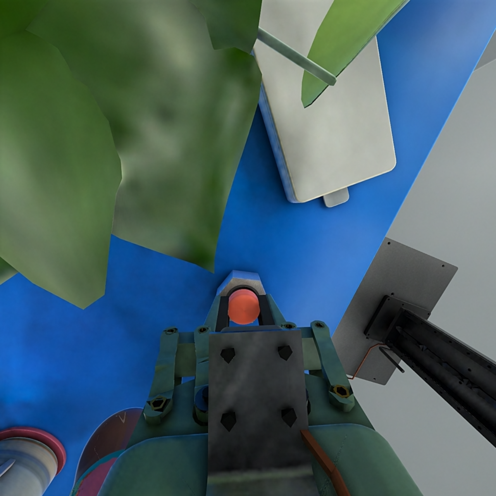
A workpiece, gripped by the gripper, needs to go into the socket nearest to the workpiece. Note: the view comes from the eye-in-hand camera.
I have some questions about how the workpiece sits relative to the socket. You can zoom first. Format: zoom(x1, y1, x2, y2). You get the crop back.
zoom(200, 240, 300, 340)
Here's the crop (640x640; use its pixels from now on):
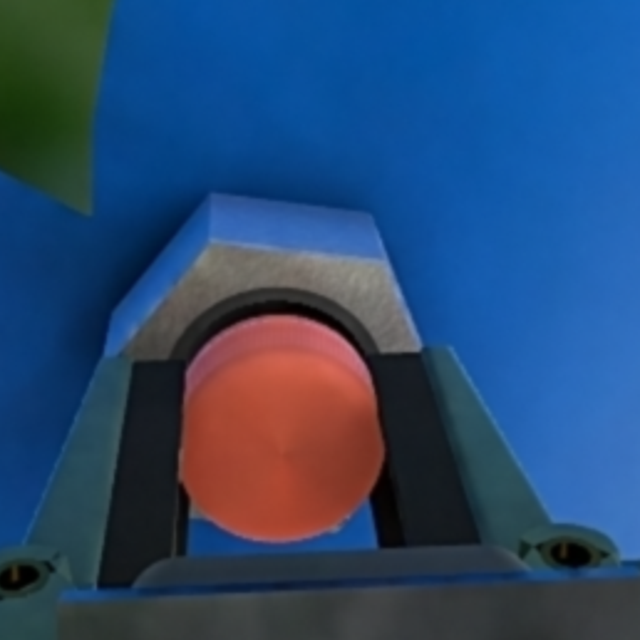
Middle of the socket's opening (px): [274, 392]
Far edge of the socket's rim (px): [282, 480]
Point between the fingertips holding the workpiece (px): [278, 429]
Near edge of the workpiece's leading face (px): [268, 311]
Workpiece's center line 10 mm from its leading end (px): [279, 435]
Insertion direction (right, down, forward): [-0.06, -0.22, 0.97]
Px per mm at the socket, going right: 6.6
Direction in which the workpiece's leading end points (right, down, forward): [-0.08, -0.20, 0.98]
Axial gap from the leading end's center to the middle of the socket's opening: 11 mm
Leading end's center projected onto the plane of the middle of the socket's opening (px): [272, 364]
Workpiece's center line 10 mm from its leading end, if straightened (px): [278, 437]
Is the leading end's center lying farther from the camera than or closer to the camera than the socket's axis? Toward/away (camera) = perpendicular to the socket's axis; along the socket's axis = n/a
Closer
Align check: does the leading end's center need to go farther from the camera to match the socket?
Yes
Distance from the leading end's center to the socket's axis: 5 mm
